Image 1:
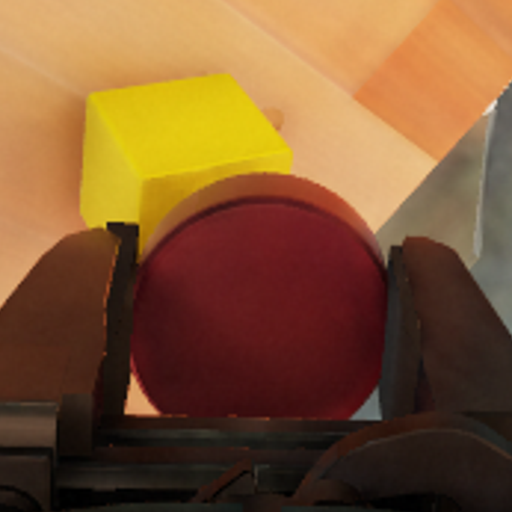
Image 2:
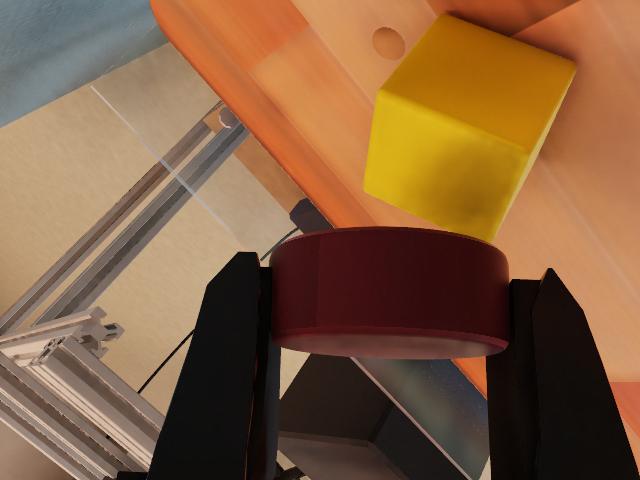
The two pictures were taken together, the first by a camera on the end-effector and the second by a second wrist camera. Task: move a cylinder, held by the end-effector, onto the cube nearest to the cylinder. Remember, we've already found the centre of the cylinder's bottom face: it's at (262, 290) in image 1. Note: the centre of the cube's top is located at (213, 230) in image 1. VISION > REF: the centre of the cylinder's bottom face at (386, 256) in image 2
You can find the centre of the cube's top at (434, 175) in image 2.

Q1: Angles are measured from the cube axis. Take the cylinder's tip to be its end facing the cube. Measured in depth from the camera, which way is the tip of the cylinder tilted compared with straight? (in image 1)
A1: Away from the camera

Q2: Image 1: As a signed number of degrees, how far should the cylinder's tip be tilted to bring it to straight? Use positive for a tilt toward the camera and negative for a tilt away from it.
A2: +33°

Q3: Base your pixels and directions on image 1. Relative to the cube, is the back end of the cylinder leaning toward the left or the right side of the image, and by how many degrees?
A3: Toward the left side, 12 degrees

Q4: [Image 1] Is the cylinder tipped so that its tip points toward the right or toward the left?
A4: Its tip points toward the right.

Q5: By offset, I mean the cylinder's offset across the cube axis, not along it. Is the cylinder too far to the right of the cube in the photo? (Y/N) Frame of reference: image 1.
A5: Y

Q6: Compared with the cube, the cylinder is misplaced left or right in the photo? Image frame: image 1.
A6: Right

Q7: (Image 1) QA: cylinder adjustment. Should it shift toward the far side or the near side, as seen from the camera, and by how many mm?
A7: Far side, 2 mm

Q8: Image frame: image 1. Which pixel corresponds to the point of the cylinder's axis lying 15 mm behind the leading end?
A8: (262, 326)

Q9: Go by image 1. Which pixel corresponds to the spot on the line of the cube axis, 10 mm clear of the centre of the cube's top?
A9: (236, 264)

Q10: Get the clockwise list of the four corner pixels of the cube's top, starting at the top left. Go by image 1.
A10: (142, 180), (296, 151), (275, 272), (129, 309)

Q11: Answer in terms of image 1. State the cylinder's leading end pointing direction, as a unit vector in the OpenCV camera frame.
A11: [-0.12, -0.13, 0.98]

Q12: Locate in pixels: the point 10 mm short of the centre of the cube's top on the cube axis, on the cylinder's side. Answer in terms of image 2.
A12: (412, 210)

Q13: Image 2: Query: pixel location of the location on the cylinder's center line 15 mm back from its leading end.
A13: (385, 339)

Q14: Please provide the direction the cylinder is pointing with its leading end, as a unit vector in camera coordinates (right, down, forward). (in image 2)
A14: [0.04, -0.96, 0.26]

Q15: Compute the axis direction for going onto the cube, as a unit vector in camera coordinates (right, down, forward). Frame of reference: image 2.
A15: [0.50, -0.69, 0.52]

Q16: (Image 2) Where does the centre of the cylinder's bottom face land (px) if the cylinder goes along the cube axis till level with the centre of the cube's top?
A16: (432, 184)

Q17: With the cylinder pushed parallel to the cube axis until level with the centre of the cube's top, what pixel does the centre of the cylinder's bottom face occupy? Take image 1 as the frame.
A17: (214, 218)
